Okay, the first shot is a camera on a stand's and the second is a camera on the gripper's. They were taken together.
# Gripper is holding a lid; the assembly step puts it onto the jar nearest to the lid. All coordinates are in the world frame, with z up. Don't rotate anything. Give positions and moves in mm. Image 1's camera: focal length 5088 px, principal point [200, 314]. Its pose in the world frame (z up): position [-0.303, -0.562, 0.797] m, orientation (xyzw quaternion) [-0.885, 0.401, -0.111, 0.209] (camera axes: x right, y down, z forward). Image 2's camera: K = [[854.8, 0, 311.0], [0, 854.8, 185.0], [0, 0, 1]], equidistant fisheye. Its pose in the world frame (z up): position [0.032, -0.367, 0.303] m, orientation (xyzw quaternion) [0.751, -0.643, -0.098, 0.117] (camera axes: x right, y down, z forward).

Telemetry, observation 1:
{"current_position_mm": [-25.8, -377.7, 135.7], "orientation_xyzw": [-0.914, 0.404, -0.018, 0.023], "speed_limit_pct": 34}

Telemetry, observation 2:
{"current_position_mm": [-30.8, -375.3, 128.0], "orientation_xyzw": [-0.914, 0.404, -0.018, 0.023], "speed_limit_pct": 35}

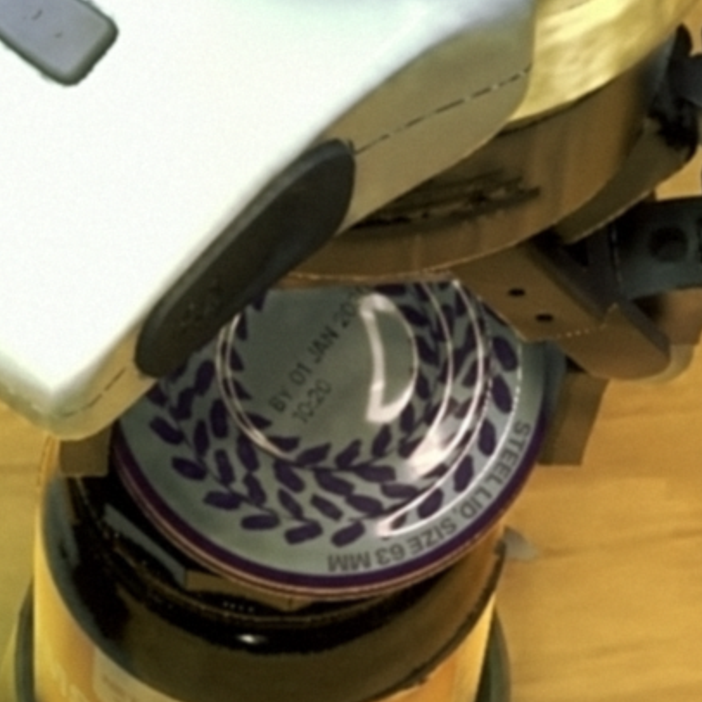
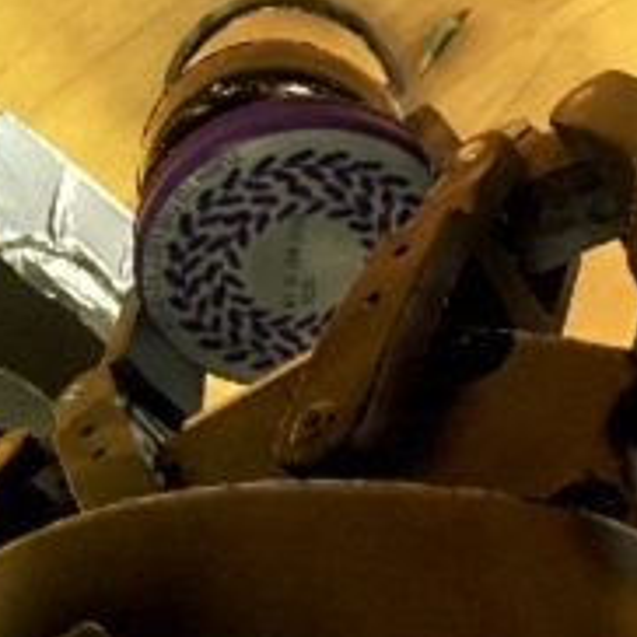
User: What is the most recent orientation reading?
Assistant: [-0.914, 0.404, -0.018, 0.023]
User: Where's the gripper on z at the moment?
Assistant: 128.0 mm
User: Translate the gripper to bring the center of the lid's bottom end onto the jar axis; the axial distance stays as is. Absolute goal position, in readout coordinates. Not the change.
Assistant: [-33.3, -369.9, 128.0]
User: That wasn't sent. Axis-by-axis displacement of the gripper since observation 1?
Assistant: [-5.0, 2.4, -7.7]
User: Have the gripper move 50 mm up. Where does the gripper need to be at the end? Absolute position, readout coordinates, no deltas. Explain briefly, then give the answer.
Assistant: Now at [-30.8, -375.3, 128.0]
Move by [0.0, 0.0, 50.0]
x: -30.8 + 0.0 = -30.8
y: -375.3 + 0.0 = -375.3
z: 128.0 + 50.0 = 178.0
So: [-30.8, -375.3, 178.0]
